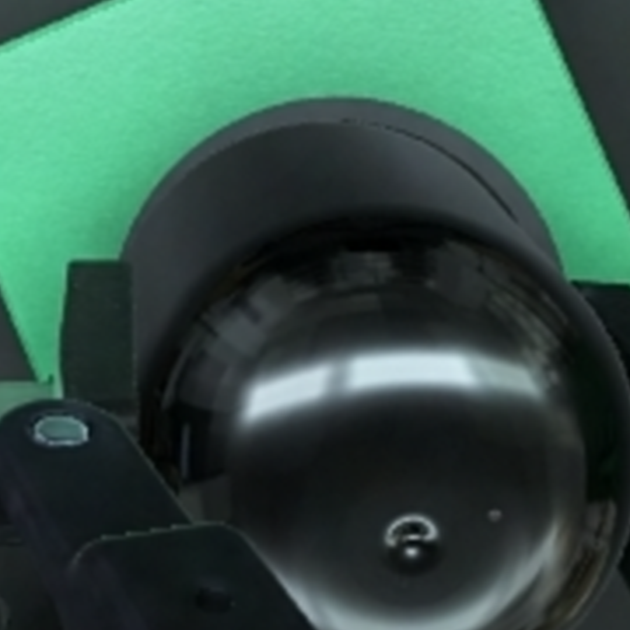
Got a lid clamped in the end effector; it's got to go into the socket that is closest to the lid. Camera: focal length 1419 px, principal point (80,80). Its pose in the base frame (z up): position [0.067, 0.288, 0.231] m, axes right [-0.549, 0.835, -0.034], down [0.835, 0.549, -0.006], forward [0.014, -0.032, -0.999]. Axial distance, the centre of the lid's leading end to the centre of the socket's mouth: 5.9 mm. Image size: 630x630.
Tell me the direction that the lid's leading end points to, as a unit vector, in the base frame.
[-0.17, -0.14, -0.98]
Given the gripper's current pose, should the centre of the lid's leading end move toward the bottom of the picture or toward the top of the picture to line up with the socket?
down
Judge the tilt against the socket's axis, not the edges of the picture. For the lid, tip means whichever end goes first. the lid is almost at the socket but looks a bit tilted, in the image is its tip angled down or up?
its tip is angled up.
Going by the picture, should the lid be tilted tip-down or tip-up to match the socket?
tip-down
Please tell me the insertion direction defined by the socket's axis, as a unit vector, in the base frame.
[0.00, 0.00, -1.00]
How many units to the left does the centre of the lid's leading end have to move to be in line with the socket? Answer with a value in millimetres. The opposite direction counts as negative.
-3.1
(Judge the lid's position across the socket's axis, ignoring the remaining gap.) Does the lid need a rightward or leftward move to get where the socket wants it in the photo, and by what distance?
Rightward, 3.1 mm
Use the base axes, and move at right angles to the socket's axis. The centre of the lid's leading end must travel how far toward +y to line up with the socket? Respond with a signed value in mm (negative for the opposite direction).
3.3
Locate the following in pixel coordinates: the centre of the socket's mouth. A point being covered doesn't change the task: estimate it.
(338,326)
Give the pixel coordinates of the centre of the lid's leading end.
(320,323)
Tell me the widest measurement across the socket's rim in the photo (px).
415 px
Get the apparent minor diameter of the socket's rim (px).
408 px
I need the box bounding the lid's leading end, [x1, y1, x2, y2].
[112, 121, 530, 513]
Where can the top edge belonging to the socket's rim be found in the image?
(338,120)
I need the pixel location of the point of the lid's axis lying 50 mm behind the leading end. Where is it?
(406,530)
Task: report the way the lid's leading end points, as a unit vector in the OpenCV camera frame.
[0.01, -0.21, 0.98]
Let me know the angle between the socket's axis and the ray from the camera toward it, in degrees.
12.5°
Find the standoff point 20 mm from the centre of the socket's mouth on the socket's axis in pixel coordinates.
(364,355)
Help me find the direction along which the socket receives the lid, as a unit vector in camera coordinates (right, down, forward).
[0.03, 0.01, 1.00]
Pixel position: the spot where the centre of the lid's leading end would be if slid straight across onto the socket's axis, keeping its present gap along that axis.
(345,334)
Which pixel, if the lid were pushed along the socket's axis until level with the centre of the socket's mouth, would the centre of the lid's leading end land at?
(314,316)
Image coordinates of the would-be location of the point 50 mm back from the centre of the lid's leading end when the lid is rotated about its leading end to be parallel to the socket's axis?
(395,414)
